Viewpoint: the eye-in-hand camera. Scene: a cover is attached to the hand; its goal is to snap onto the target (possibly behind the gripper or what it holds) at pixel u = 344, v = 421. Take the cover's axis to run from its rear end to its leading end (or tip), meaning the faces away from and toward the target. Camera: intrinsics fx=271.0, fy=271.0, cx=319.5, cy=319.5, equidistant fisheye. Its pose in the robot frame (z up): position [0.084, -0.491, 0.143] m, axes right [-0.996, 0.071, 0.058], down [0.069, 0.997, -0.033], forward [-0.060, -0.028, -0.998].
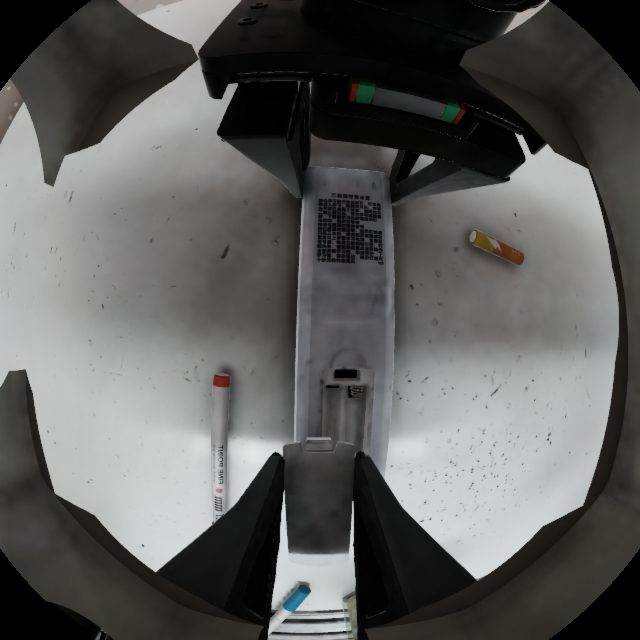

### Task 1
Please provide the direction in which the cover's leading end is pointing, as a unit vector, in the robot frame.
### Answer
[-0.04, 0.06, -1.00]
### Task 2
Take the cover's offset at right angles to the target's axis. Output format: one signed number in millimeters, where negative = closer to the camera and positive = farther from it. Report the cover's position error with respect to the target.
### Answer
-5.5
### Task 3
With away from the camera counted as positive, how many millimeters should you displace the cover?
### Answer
5.5 mm
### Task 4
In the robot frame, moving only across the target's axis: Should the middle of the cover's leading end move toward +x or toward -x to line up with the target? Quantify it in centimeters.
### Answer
-x, 1.32 cm
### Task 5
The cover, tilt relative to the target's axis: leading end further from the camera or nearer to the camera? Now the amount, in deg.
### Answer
Further, 4°
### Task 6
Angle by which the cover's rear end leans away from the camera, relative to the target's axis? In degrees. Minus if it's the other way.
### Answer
-4
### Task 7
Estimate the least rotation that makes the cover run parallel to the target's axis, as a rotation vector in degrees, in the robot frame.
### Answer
[-4, -2, 0]
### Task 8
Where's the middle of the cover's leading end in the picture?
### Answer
(318, 439)
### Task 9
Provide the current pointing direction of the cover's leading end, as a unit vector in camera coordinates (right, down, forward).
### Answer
[-0.02, 0.09, 1.00]
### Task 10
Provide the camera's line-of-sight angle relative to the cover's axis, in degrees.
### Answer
20°
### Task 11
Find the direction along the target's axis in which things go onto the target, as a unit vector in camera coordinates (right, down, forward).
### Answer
[-0.06, 0.03, 1.00]
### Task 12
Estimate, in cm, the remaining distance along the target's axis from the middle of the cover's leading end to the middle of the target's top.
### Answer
2.51 cm
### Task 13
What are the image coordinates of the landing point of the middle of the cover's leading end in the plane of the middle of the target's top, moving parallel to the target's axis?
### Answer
(315, 418)
